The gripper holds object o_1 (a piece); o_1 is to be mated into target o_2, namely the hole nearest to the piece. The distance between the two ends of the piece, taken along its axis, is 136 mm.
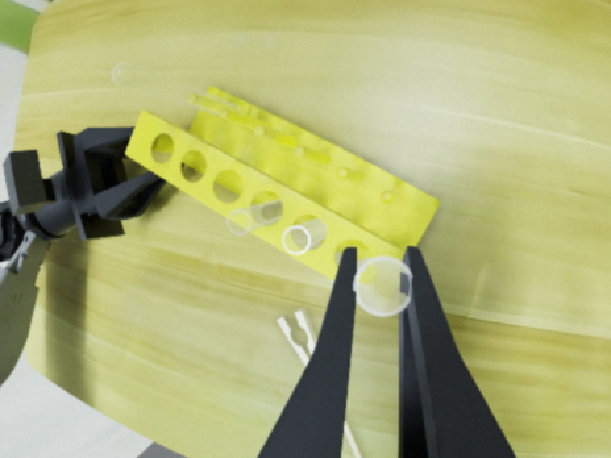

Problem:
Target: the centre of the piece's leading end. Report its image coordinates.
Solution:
(363, 271)

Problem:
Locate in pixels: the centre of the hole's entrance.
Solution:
(352, 257)

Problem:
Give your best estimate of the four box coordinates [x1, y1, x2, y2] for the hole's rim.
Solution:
[334, 239, 371, 275]

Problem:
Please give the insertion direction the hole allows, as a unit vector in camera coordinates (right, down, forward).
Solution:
[0.21, -0.12, 0.97]

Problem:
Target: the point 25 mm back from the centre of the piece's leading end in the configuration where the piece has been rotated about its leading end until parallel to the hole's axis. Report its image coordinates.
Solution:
(357, 281)

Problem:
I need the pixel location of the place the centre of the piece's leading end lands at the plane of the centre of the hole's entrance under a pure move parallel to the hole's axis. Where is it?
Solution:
(365, 268)

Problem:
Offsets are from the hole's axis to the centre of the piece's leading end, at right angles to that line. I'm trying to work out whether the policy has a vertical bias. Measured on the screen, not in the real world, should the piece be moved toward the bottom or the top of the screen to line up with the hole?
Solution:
Top

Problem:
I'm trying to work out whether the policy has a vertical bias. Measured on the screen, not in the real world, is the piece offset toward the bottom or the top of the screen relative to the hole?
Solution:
Bottom

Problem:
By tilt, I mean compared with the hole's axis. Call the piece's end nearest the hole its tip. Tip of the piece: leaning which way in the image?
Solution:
Left

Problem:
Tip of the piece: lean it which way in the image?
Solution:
Right

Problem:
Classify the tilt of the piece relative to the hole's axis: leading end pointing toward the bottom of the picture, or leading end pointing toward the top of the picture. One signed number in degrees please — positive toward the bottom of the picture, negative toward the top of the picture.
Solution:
11
